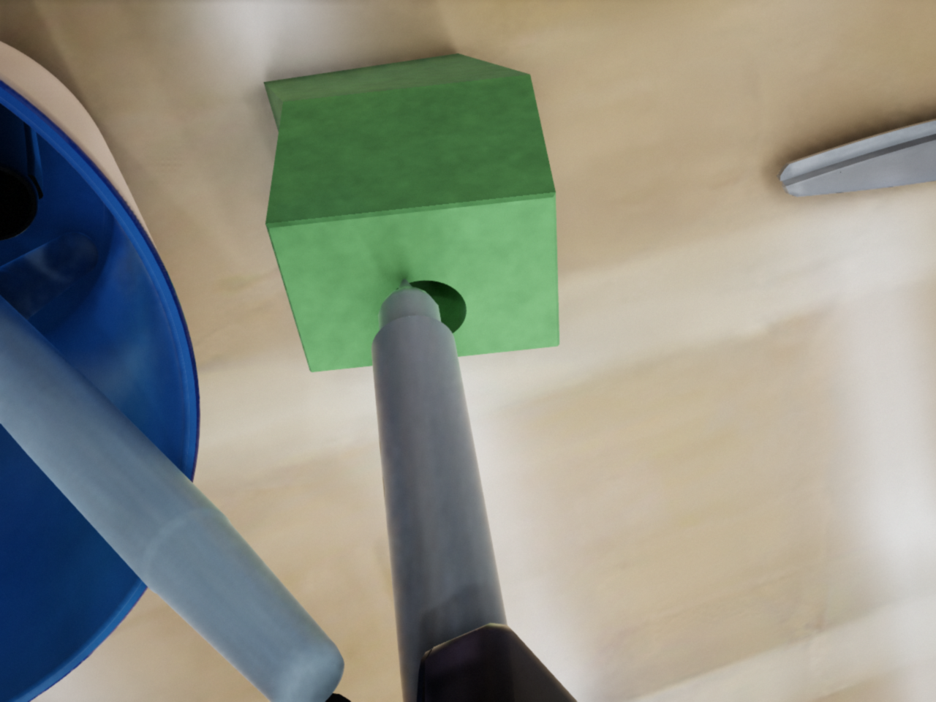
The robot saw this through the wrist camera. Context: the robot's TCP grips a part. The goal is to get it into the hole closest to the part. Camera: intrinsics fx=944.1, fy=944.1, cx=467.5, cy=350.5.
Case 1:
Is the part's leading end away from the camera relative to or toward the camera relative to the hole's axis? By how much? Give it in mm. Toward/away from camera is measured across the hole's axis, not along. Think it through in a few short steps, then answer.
Leading end at (404, 281), hole at (424, 312)
Gap along the axis ≈ 0.2 mm
Pushed straight in, it lands at (404, 280)
Its miss has a component of 32.2 px toward the camera
Scale that way ≈ 4.99 px/mm
Offset = 32.2 / 4.99 = 6.5 mm
Final answer: Toward, 6.5 mm

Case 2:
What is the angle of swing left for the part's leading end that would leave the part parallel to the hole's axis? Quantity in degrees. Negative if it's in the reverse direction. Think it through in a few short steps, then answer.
Leading end at (404, 281)
50 mm back along its center line: (442, 559)
If it were straight, that would be at (411, 579)
The difference has a component of 32.2 px right
At about 9.2 px/mm, that's 32.2 / 9.2 = 3.5 mm
Its rear end leans asin(3.5 / 50) = 4° that way, so its leading end points left
Final answer: -4

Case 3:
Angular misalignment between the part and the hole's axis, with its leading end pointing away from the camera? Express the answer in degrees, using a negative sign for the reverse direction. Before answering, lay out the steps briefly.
Leading end at (404, 281)
50 mm back along its center line: (442, 559)
If it were straight, that would be at (411, 579)
The difference has a component of 16.6 px toward the camera
At about 4.98 px/mm, that's 16.6 / 4.98 = 3.3 mm
Its rear end leans asin(3.3 / 50) = 4° that way, so its leading end points away from the camera
Final answer: 4

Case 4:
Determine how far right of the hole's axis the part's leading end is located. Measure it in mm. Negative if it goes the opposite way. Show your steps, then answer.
Leading end at (404, 281), hole at (424, 312)
Gap along the axis ≈ 0.2 mm
Pushed straight in, it lands at (404, 280)
Its miss has a component of 19.5 px left
Scale that way ≈ 6.69 px/mm
Offset = 19.5 / 6.69 = 2.9 mm
Final answer: -2.9
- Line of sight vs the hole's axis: 43 deg
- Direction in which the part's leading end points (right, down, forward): [-0.13, -0.66, 0.74]
